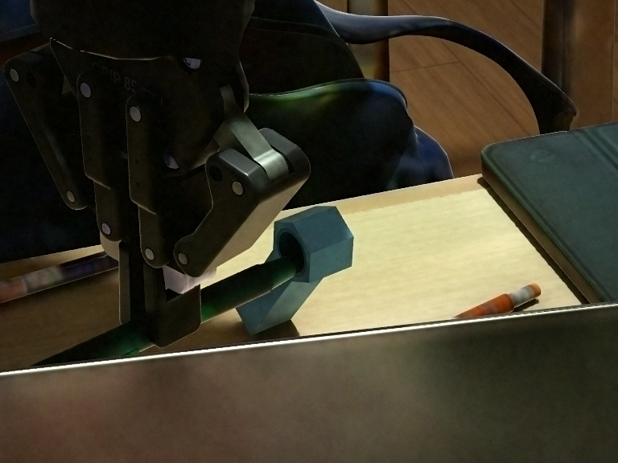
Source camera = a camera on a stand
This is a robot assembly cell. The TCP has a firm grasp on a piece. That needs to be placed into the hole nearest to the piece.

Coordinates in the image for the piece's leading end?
(288, 266)
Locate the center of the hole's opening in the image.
(291, 252)
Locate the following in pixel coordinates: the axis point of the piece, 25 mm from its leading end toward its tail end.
(241, 288)
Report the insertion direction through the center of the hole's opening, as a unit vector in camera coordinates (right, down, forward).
[0.81, -0.31, 0.50]
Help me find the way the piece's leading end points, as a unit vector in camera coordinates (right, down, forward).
[0.71, -0.31, 0.63]
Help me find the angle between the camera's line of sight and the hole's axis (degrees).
61
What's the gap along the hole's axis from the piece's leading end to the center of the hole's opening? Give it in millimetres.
4 mm
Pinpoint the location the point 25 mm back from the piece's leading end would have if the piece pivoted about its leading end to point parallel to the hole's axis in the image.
(235, 287)
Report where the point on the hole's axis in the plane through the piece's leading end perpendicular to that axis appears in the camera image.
(284, 255)
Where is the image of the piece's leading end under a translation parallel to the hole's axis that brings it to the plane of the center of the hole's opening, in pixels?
(295, 263)
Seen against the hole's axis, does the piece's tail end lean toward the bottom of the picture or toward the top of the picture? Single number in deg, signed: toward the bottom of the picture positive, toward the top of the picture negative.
2
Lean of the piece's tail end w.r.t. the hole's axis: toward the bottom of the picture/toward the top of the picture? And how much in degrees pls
2° down
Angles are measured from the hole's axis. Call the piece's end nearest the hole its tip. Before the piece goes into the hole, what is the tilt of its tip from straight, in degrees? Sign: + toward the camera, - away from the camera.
-9°
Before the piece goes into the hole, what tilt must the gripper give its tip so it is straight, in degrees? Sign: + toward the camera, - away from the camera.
+9°
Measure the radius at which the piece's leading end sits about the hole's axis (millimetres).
5
